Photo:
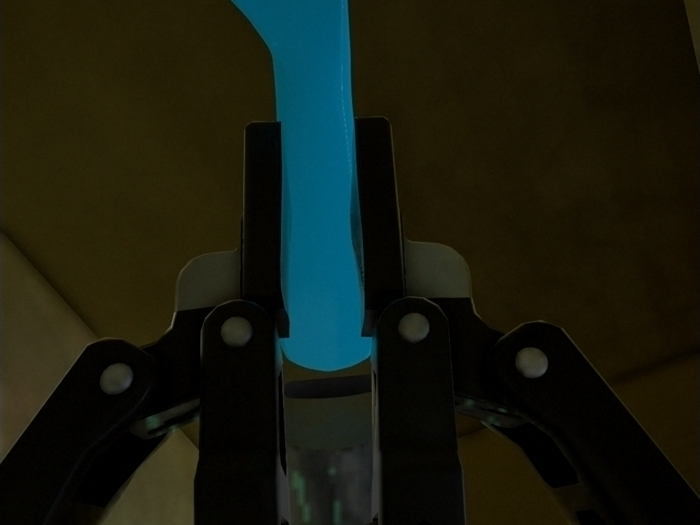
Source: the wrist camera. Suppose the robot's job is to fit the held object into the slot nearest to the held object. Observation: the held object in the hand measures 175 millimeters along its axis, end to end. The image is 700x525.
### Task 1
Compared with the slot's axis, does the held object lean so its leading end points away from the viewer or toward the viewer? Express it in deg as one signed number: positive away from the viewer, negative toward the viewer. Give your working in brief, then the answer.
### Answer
If it were straight, the held object would be seen about 49° from end-on
It's seen about 39° from end-on
Its rear end leans 49 - 39 = 10° toward the viewer, so its leading end points away from the viewer
Final answer: 10
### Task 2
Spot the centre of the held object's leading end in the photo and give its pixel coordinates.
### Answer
[329, 365]
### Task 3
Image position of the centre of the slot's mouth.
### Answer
[333, 387]
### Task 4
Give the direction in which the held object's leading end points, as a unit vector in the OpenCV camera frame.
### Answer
[0.02, 0.74, 0.68]
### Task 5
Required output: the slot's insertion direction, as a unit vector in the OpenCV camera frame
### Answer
[0.09, 0.84, 0.54]
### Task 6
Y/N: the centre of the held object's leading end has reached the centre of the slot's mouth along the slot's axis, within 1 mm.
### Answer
no
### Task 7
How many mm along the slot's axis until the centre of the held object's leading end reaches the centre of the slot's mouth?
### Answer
8.7 mm
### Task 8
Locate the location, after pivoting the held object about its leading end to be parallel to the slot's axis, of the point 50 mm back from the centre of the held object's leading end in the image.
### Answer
[307, 205]
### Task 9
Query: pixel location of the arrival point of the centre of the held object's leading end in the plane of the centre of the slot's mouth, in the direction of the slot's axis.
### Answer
[332, 388]
